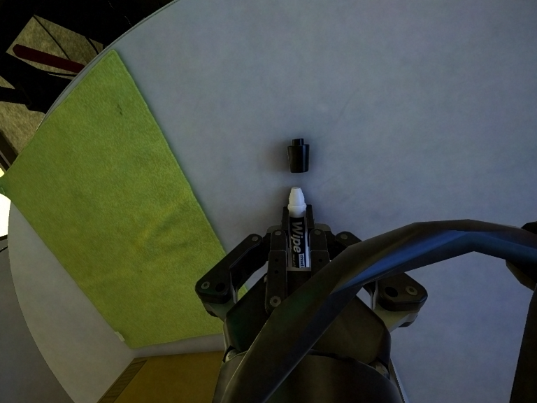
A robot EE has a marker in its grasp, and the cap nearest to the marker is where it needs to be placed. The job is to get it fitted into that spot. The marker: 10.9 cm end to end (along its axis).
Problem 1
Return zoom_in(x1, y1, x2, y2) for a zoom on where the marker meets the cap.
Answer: zoom_in(240, 150, 340, 250)
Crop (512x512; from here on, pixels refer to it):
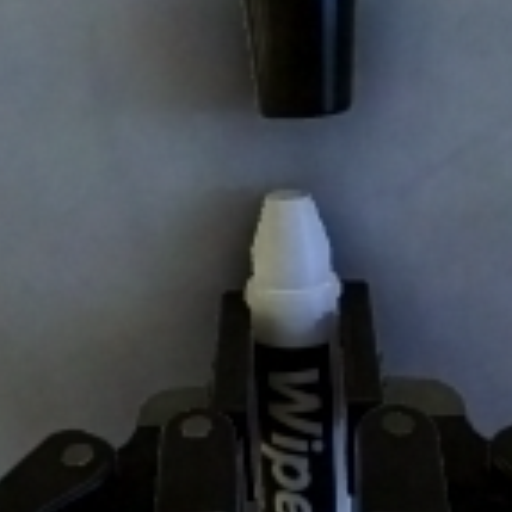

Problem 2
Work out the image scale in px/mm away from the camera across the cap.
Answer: 0.9

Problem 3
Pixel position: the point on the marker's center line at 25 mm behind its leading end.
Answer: (294, 321)

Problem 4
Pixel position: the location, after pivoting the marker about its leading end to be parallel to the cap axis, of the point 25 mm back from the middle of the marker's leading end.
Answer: (295, 320)

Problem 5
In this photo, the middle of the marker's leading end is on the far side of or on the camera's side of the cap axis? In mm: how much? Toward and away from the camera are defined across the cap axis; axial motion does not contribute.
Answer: Hard to tell from this view: somewhere between 9.0 mm to the camera's side and 7.0 mm to the far side. A closer look or another angle would help.

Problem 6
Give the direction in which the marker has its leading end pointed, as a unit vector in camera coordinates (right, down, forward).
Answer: [-0.09, -0.95, -0.29]

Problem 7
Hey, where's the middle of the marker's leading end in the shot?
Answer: (288, 194)

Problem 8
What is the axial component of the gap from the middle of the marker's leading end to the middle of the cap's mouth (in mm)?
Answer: 15.7

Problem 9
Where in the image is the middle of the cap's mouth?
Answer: (305, 110)
